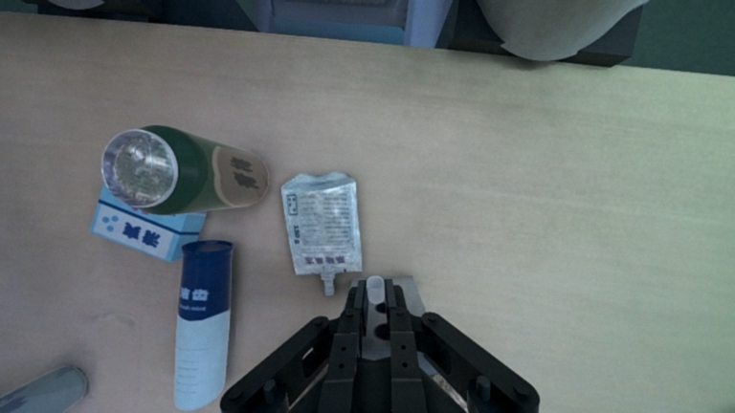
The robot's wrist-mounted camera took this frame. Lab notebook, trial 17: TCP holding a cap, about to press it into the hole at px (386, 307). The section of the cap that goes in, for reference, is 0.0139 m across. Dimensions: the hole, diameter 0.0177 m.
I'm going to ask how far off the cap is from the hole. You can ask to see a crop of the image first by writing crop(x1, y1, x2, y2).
crop(330, 250, 430, 350)
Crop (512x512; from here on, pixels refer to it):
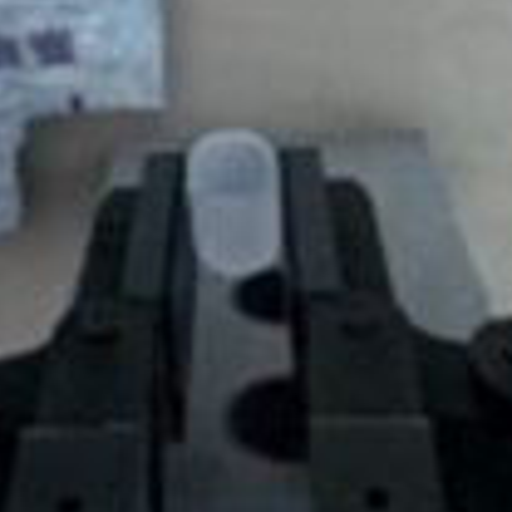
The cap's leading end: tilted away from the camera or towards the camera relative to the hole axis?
away
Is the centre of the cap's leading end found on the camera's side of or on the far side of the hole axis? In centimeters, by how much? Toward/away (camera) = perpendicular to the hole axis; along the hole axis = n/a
0.89 cm to the camera's side
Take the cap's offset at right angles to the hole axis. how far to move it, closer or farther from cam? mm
farther, 8.9 mm
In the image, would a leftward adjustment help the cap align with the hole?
No
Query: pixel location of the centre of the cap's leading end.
(238, 244)
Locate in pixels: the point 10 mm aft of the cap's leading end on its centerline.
(233, 199)
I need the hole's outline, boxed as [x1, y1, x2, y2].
[235, 266, 341, 323]
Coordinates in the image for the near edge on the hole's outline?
(290, 323)
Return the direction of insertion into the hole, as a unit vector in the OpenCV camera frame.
[0.07, 1.00, 0.07]
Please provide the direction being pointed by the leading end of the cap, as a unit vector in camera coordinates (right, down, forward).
[0.08, 0.88, 0.46]
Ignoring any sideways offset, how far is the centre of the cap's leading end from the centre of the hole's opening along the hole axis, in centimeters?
1.36 cm
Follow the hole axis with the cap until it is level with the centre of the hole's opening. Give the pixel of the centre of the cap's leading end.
(243, 325)
